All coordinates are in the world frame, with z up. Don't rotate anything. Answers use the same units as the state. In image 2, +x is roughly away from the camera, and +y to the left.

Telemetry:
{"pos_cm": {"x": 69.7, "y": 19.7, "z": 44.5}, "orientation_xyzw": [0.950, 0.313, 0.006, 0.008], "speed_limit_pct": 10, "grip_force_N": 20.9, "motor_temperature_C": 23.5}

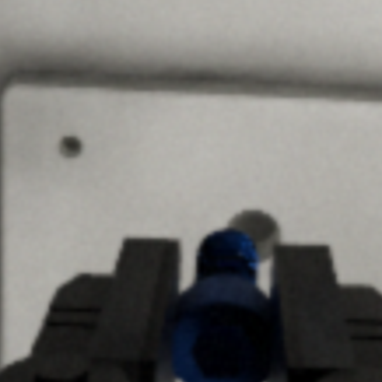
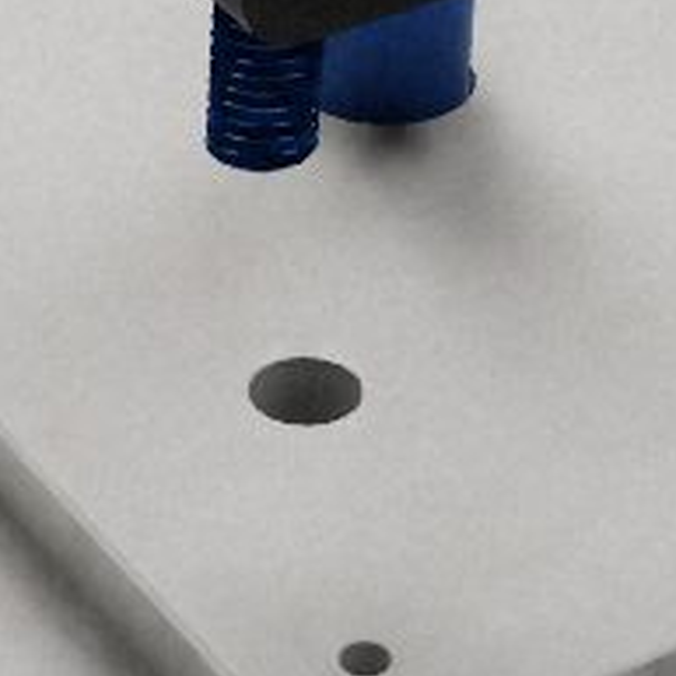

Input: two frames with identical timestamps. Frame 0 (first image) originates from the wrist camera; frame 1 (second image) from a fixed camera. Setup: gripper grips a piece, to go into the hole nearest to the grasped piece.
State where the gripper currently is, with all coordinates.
{"x": 69.7, "y": 19.7, "z": 44.5}
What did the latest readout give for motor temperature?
23.5 C
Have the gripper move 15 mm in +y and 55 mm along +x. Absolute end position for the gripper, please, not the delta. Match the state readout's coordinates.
{"x": 75.2, "y": 21.2, "z": 44.5}
